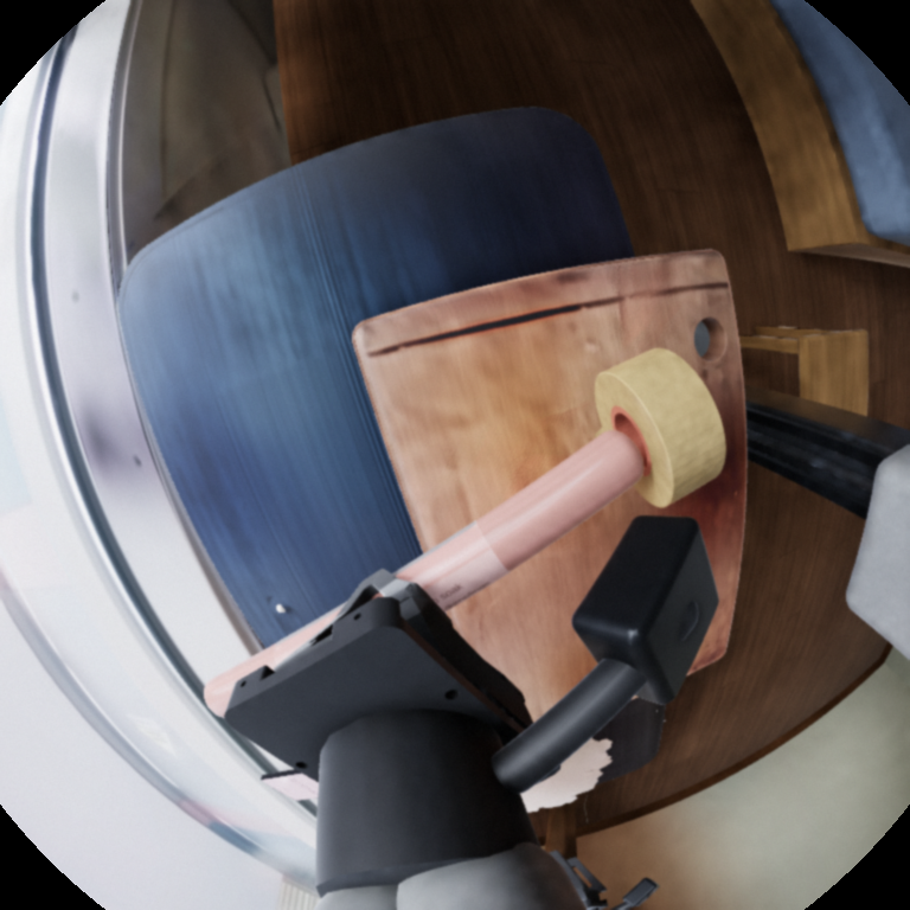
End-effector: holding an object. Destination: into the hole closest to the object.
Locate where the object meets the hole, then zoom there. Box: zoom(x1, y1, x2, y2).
zoom(380, 360, 720, 700)
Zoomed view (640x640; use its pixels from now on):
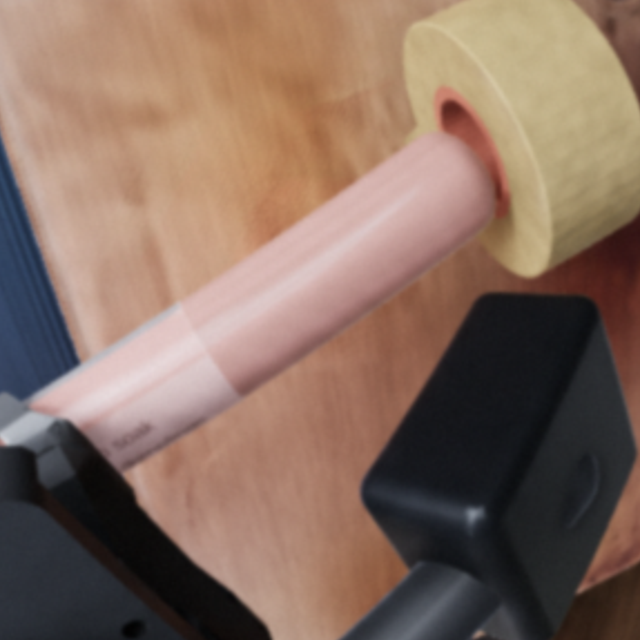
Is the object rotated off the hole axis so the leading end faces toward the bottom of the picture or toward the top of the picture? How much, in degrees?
Up, 9°
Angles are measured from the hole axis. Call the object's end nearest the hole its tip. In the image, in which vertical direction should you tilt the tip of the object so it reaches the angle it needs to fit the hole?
Down
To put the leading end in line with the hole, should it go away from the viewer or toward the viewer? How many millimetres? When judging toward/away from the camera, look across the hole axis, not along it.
Away, 7 mm
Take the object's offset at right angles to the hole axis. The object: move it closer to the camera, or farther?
Farther
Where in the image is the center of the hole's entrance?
x=470, y=152
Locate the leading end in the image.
x=476, y=164
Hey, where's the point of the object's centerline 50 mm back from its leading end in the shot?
x=320, y=277
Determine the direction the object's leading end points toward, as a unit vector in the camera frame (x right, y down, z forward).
[0.82, -0.56, -0.06]
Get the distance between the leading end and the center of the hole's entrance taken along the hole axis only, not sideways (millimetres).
2 mm
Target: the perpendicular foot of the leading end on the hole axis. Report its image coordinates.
x=463, y=156
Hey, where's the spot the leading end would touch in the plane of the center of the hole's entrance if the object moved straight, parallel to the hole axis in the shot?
x=483, y=160
